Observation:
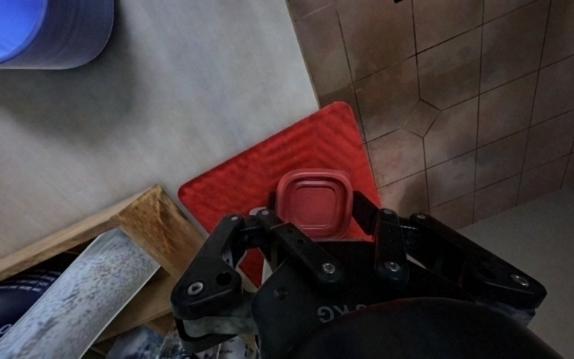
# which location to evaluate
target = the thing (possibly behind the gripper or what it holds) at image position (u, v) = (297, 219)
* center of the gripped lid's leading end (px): (314, 203)
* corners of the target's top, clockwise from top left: (168, 189), (348, 95), (393, 242), (265, 298)
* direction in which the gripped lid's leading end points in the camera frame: [-0.05, -0.15, 0.99]
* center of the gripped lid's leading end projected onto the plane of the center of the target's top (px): (309, 193)

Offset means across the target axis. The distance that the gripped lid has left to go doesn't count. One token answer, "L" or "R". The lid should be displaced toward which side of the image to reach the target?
L

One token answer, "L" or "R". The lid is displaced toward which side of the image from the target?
R

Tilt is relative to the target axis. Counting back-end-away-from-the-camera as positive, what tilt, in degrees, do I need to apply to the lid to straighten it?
15 degrees

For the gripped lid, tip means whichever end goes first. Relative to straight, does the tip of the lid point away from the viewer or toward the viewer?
away

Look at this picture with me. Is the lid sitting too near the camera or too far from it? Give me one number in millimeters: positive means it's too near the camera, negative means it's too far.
+25.9 mm

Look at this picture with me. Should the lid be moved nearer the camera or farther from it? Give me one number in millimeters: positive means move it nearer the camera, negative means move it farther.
-25.9 mm
